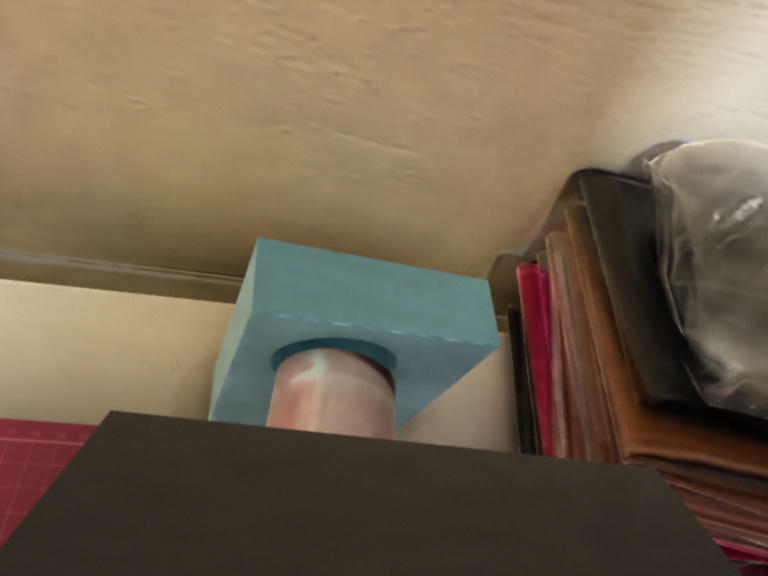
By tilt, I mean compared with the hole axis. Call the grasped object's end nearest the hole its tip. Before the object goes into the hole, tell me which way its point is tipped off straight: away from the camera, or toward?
Away
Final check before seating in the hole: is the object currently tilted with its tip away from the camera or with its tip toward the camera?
It is tilted with its tip 14° away from the camera.
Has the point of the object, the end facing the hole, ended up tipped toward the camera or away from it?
Away from it
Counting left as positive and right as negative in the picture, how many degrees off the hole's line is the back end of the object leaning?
5°
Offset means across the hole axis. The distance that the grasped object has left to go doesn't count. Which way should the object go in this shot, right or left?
It should go left.
